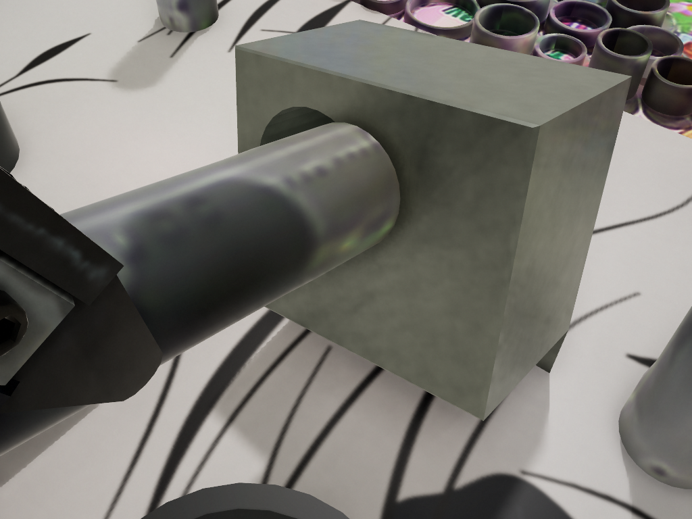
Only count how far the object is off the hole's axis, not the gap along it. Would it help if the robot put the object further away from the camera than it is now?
Yes
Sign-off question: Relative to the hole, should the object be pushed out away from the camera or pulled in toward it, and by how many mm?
Out away from the camera, 11.6 mm
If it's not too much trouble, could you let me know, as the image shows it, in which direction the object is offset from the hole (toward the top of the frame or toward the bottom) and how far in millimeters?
Toward the bottom of the frame, 4.7 mm
